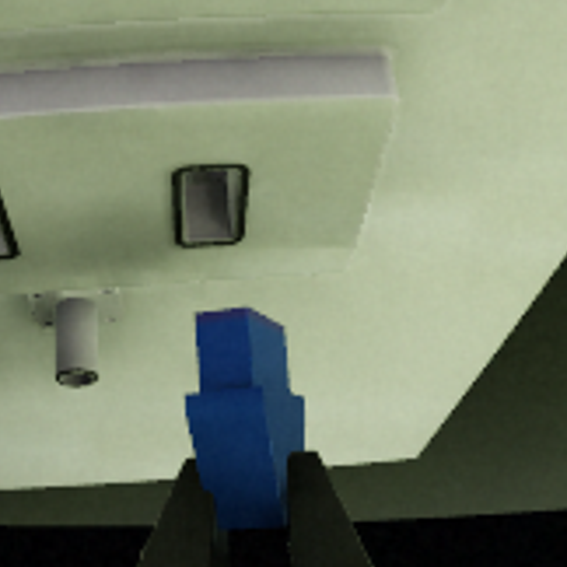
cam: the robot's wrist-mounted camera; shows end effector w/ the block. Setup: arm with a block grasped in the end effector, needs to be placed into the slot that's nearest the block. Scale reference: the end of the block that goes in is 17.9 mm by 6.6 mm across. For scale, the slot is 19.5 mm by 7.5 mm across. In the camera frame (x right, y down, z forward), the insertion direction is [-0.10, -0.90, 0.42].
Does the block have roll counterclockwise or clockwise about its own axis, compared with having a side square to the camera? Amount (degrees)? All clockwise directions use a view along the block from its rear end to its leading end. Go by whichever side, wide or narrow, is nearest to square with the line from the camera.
16° counterclockwise

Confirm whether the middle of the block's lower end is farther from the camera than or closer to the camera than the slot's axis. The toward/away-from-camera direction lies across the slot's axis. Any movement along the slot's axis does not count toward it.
closer

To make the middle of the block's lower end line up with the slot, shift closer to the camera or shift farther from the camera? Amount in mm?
12 mm farther

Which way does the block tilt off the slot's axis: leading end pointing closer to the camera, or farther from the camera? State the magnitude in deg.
15° closer

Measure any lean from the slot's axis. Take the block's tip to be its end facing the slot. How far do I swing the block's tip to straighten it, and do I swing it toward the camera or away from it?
15°, away from the camera

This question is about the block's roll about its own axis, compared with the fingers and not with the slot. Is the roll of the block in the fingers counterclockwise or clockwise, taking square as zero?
counterclockwise

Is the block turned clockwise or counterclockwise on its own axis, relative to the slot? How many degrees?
21° counterclockwise

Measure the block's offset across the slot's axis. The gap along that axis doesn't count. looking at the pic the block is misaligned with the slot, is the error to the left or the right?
to the right

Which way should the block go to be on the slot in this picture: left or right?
left
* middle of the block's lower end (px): [242, 319]
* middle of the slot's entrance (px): [210, 208]
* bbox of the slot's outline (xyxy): [184, 170, 237, 242]
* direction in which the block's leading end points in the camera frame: [-0.08, -0.98, 0.16]

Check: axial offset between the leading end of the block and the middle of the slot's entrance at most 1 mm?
no
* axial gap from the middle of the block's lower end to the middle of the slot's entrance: 24 mm
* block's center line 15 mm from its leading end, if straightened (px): [254, 433]
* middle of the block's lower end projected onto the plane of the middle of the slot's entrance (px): [226, 161]
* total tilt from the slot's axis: 15°
